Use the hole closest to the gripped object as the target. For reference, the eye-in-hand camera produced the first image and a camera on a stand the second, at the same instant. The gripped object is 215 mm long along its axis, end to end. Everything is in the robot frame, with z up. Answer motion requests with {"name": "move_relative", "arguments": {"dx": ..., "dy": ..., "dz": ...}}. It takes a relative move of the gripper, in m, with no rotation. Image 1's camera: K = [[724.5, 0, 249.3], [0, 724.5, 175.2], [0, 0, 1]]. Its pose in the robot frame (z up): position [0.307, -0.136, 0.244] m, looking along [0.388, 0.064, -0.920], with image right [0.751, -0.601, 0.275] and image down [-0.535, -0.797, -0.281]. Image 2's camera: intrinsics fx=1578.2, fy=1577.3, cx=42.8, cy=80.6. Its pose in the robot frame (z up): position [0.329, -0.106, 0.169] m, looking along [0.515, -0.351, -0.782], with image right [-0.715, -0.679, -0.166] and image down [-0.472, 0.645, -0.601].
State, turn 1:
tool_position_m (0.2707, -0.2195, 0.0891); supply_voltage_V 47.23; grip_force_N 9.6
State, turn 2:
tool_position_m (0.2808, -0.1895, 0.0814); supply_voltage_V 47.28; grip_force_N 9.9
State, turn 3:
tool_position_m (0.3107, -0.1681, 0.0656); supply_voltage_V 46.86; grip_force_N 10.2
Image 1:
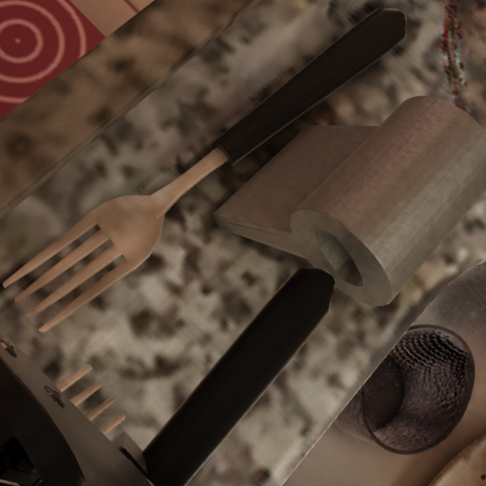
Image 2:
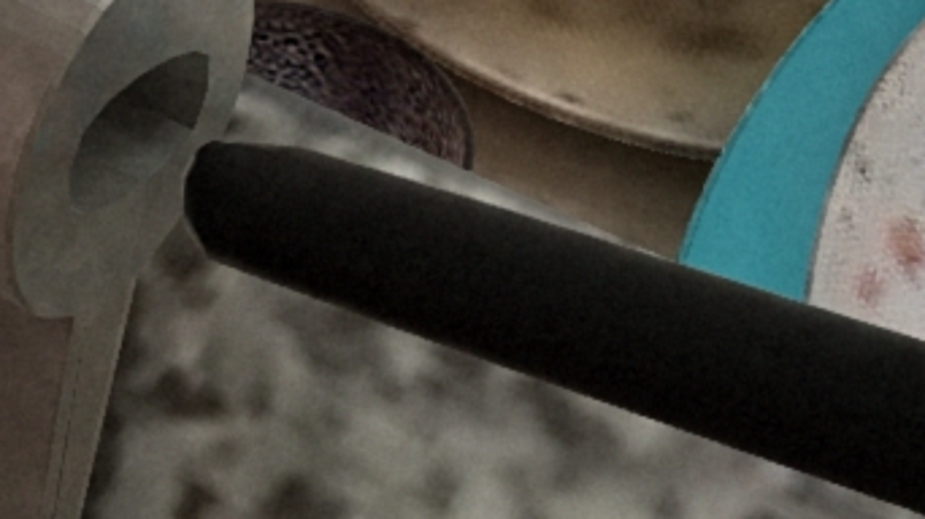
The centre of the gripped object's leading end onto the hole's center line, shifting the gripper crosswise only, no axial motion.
{"name": "move_relative", "arguments": {"dx": -0.0002, "dy": 0.0016, "dz": 0.0067}}
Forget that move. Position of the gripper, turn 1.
(0.2707, -0.2195, 0.0891)
